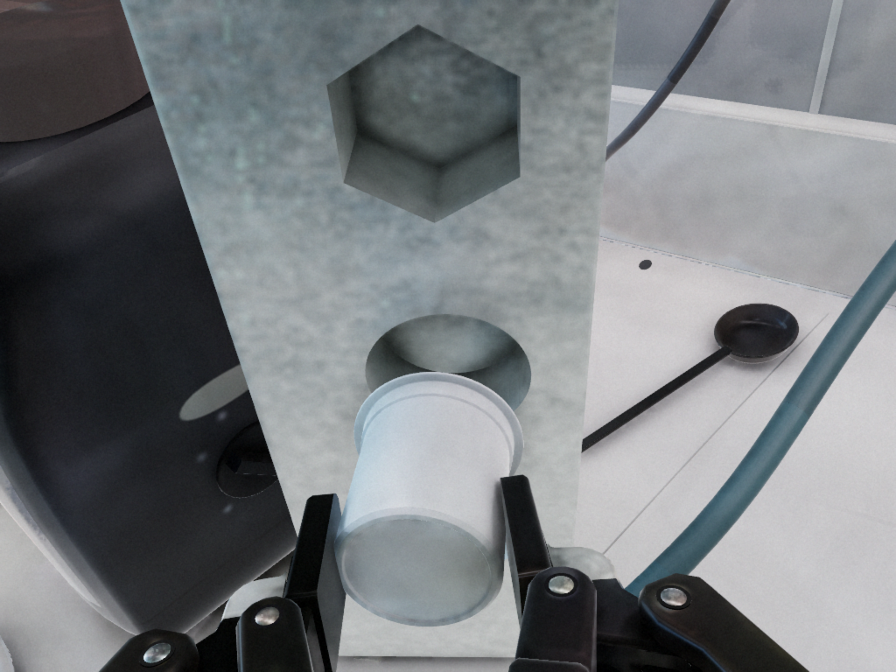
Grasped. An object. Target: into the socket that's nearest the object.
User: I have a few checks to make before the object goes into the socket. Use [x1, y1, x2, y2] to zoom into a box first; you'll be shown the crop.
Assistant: [200, 190, 660, 650]
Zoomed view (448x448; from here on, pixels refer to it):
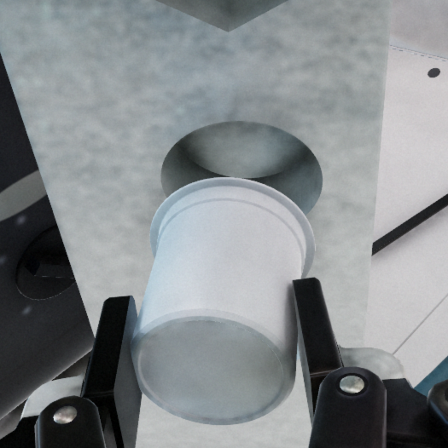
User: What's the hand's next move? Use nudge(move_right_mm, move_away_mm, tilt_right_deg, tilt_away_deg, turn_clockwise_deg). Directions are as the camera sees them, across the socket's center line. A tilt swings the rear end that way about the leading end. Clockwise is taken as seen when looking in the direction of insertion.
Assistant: nudge(1.6, -6.5, 4, 9, 0)
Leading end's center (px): x=232, y=242
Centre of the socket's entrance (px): x=241, y=182
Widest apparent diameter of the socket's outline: 162 px
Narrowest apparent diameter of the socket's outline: 114 px
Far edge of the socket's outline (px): x=238, y=235
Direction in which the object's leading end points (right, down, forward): [0.10, -0.53, 0.84]
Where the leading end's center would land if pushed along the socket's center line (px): x=235, y=197
